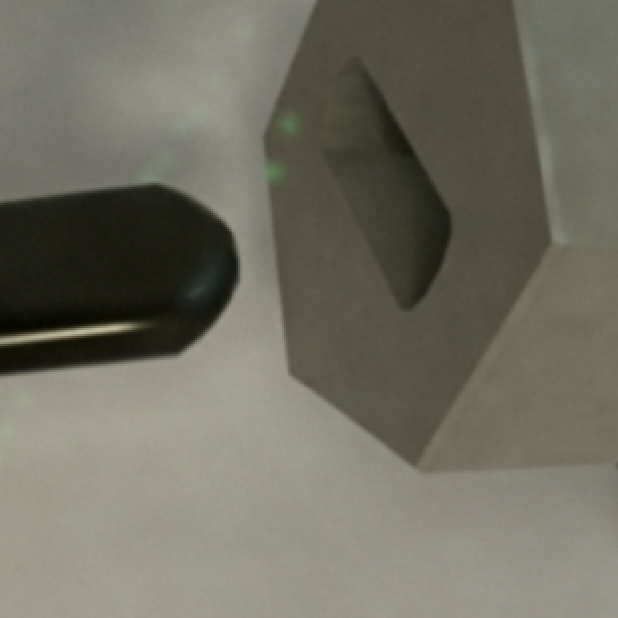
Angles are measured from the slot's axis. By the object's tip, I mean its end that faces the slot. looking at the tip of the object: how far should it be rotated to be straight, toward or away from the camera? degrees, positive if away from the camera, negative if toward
+19°
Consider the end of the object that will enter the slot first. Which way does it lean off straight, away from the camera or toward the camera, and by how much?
Toward the camera, 19°
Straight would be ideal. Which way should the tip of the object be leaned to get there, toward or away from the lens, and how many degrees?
Away from the lens, 19°
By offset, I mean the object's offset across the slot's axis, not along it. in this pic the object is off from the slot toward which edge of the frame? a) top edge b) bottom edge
b
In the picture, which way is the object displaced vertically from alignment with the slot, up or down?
Down
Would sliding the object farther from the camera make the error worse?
No
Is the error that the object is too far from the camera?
No
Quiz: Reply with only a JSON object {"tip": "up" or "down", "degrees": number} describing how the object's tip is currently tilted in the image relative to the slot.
{"tip": "up", "degrees": 7}
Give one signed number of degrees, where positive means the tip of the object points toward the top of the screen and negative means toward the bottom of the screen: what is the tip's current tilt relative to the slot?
7
